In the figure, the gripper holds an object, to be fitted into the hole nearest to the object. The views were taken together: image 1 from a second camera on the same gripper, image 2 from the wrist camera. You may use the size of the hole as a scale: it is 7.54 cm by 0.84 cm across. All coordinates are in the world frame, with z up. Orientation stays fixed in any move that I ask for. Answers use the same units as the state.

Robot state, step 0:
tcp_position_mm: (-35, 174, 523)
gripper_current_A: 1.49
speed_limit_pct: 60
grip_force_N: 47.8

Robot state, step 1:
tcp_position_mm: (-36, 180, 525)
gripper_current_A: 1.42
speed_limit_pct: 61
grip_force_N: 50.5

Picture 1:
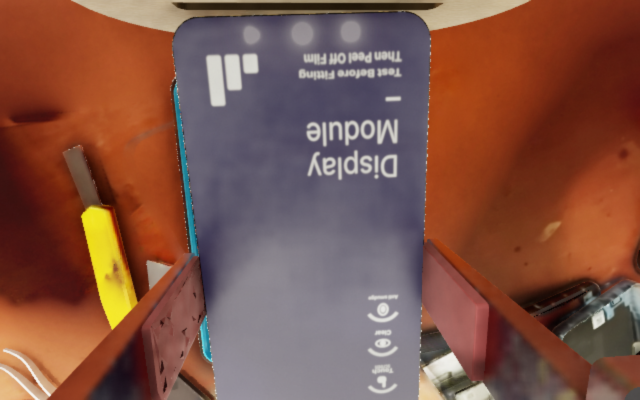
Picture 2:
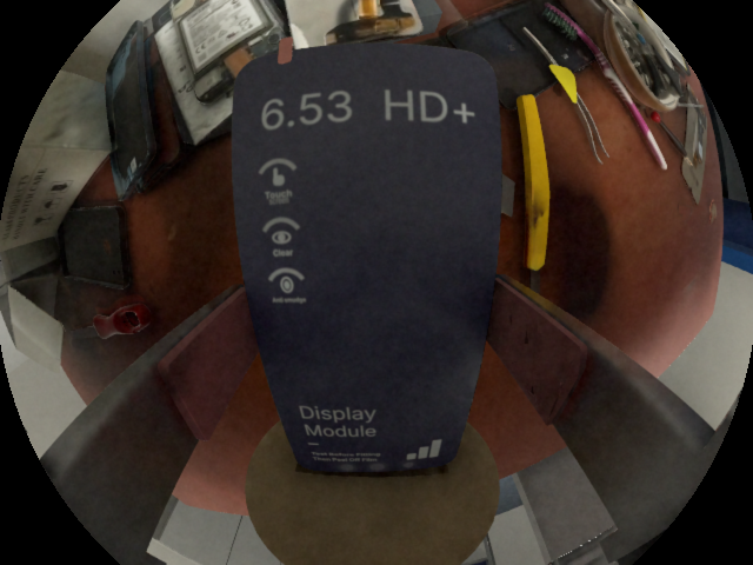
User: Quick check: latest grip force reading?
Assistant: 50.5 N
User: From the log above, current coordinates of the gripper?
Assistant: (-36, 180, 525)
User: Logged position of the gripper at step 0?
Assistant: (-35, 174, 523)
